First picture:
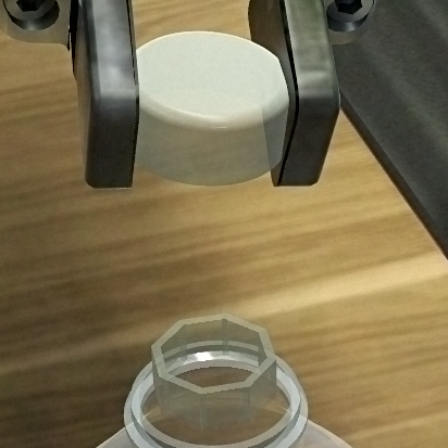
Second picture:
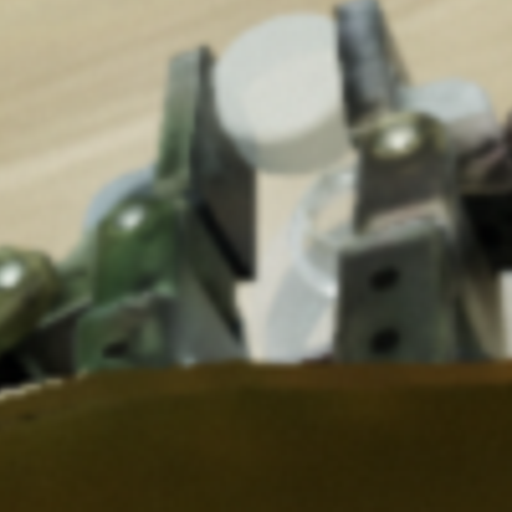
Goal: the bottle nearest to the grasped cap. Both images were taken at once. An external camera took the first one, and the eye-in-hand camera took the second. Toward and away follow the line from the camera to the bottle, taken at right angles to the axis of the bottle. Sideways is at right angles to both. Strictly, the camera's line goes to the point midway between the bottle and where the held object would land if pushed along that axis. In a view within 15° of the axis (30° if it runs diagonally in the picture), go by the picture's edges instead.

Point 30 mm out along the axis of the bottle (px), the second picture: (311, 117)
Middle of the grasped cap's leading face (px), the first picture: (202, 135)
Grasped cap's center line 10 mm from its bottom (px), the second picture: (283, 76)
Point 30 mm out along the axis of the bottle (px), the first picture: (208, 199)
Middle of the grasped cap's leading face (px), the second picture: (304, 111)
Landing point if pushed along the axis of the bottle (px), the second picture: (354, 222)

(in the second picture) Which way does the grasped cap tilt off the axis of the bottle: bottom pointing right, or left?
Right
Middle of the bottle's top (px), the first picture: (213, 352)
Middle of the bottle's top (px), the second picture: (349, 202)
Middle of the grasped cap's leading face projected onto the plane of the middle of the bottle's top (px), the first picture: (209, 334)

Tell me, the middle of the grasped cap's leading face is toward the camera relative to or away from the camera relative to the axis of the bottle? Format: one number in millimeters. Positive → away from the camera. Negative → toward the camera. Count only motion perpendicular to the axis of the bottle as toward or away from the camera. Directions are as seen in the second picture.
-4.5

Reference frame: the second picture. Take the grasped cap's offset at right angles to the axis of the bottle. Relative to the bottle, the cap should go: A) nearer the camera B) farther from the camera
B
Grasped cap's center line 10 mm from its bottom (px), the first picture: (207, 80)

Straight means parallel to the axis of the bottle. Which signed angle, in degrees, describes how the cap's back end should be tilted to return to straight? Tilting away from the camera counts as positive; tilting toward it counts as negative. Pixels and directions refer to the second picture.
-3°

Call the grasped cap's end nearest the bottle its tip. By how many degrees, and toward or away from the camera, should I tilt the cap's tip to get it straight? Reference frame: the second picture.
3 degrees, away from the camera.
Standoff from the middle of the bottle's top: 38.5 mm
